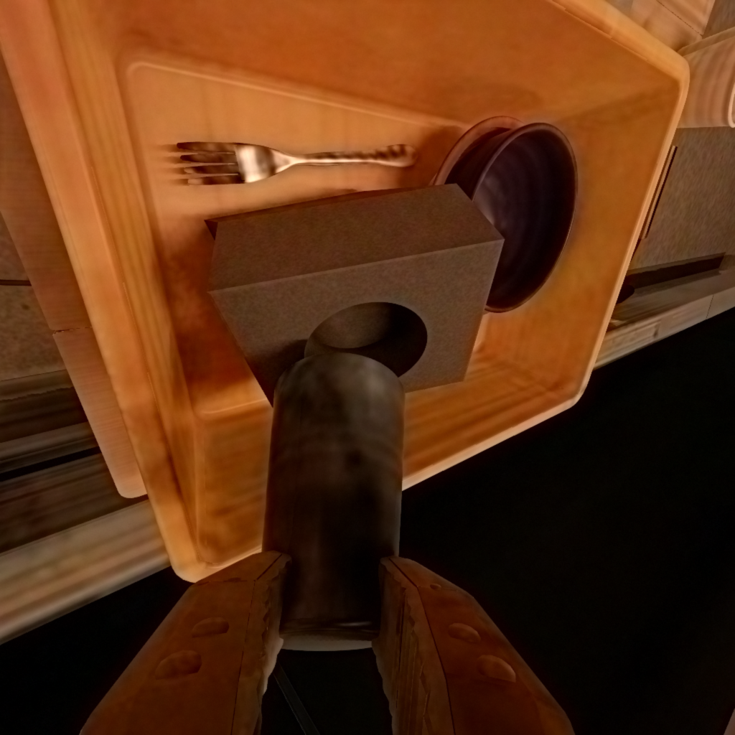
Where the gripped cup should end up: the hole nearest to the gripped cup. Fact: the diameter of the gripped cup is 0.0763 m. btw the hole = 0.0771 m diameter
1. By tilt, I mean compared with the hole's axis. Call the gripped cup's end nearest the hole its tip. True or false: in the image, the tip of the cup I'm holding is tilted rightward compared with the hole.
True
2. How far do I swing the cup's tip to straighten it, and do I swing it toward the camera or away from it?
9°, toward the camera
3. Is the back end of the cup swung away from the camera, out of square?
No
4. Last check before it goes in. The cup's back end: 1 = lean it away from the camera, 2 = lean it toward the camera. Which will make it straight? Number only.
1
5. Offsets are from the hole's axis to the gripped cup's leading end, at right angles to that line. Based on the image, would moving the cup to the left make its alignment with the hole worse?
Yes
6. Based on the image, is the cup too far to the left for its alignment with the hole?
Yes
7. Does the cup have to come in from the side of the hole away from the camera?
Yes
